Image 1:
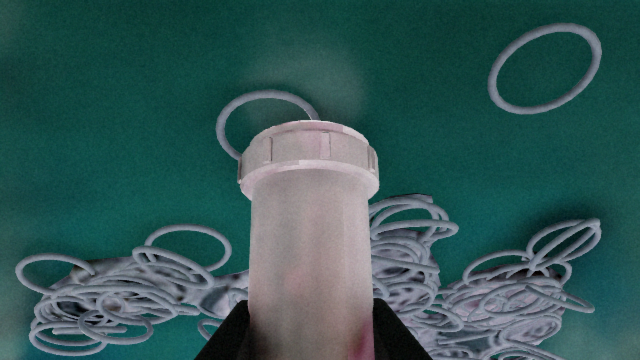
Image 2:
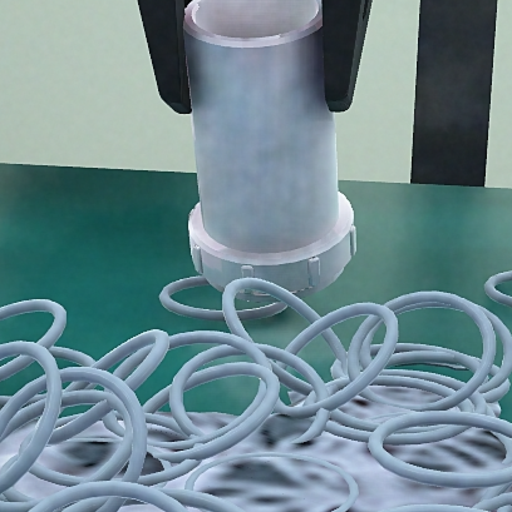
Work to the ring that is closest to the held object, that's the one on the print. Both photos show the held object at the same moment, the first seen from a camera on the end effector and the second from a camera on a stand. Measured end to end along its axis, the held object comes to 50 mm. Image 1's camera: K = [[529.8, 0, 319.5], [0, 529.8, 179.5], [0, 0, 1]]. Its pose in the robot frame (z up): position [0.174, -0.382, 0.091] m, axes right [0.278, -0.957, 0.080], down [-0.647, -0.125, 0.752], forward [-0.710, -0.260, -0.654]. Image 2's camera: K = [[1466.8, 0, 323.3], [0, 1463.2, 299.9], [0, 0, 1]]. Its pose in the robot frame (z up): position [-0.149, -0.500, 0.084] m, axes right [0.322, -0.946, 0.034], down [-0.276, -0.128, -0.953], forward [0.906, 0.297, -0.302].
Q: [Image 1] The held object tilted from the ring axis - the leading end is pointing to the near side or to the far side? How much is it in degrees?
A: 18.5° to the near side
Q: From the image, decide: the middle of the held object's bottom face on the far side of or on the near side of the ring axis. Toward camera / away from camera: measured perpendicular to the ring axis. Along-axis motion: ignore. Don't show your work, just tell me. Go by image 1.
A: Near side
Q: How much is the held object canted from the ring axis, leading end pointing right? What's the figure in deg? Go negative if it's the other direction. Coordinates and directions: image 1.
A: +3.4
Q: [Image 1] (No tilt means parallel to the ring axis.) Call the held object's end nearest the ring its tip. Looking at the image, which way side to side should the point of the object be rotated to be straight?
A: Left
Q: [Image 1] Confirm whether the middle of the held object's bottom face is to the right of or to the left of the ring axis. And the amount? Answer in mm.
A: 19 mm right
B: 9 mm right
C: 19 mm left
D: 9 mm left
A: B
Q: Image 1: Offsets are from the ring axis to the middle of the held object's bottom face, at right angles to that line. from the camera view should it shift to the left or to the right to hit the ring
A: to the left
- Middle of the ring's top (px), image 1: (268, 133)
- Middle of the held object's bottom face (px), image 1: (309, 147)
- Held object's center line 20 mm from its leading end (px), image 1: (310, 234)
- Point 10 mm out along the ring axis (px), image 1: (269, 165)
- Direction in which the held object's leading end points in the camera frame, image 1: [-0.01, -0.92, 0.38]
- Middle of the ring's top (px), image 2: (224, 292)
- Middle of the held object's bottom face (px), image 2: (274, 263)
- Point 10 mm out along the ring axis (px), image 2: (225, 240)
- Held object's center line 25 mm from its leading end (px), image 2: (265, 145)
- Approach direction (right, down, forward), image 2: [-0.03, 0.95, 0.30]
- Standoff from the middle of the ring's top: 6 mm
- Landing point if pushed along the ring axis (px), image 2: (273, 293)
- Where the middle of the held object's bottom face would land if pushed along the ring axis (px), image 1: (307, 129)
